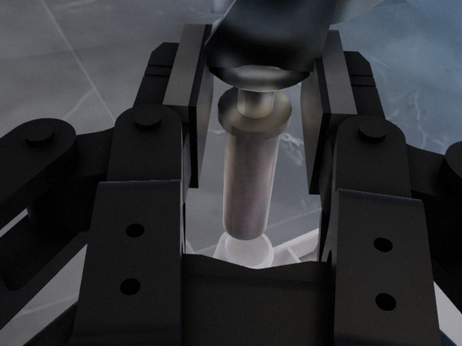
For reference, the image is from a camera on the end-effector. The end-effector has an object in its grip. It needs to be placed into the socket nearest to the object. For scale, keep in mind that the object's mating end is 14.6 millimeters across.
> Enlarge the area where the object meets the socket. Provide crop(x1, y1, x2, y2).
crop(160, 90, 360, 290)
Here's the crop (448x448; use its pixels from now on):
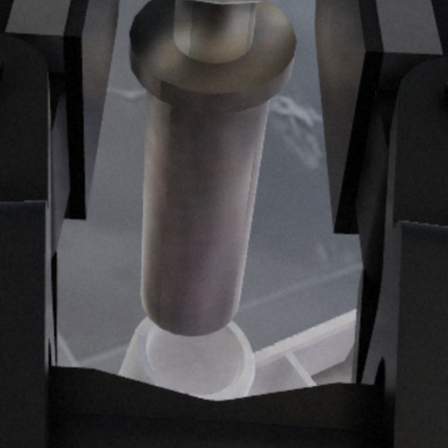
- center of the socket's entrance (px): (195,351)
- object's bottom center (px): (189,304)
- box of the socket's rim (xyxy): [147, 312, 242, 392]
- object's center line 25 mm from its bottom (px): (202,196)
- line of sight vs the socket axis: 38°
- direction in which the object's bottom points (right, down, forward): [-0.05, 0.65, 0.76]
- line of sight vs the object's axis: 35°
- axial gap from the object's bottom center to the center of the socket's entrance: 13 mm
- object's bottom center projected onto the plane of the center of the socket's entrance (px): (170,354)

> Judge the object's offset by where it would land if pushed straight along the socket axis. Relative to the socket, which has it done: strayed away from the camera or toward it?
toward

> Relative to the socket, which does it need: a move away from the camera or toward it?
away

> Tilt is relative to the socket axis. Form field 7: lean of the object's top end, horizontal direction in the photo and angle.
Left, 8°

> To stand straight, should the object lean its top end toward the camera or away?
away

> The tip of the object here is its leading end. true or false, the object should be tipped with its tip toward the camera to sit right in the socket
true
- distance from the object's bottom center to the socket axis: 4 mm
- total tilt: 10°
